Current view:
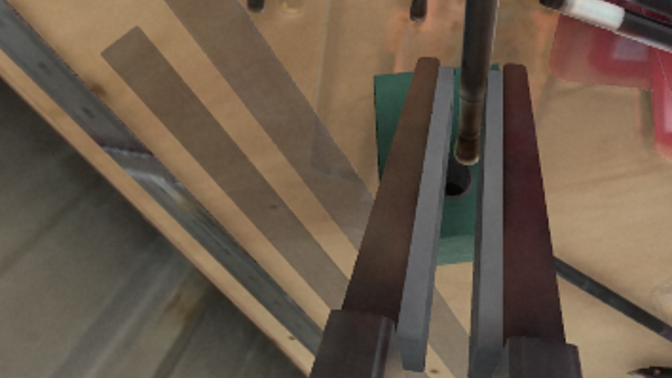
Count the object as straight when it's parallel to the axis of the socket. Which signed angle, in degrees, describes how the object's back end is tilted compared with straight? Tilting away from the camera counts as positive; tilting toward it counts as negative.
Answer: +17°
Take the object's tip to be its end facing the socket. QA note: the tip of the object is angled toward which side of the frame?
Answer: Right
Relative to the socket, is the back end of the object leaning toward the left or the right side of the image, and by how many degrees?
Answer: Toward the left side, 3 degrees
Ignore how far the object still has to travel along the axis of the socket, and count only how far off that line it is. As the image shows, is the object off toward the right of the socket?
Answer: Yes
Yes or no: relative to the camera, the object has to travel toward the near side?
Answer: Yes
